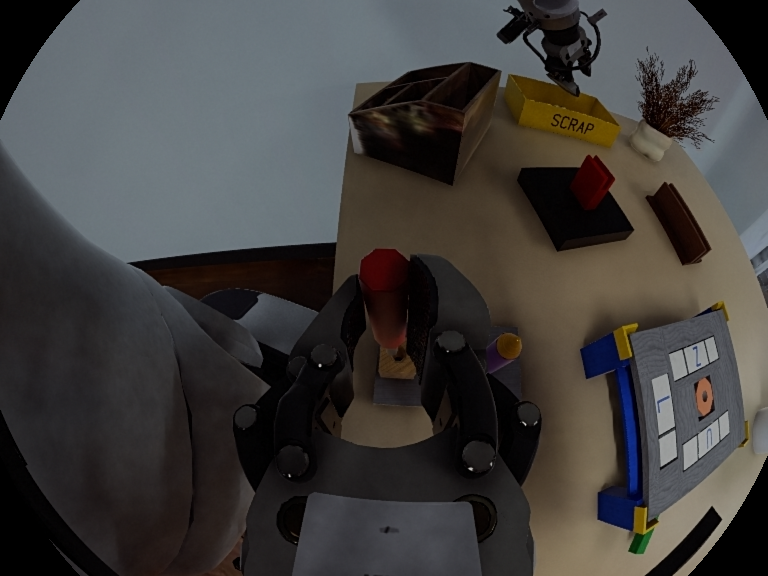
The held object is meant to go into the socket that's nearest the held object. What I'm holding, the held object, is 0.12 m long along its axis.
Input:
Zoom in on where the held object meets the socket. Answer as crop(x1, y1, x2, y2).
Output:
crop(340, 300, 440, 400)
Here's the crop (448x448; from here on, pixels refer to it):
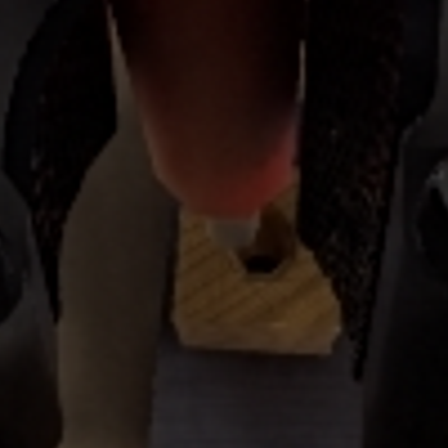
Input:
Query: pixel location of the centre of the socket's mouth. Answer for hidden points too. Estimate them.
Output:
(261, 243)
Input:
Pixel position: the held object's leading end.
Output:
(231, 225)
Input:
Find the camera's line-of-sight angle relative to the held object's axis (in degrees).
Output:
14°
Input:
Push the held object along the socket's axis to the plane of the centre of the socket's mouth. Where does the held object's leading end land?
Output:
(233, 256)
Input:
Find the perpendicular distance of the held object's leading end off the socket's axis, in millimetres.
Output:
5 mm
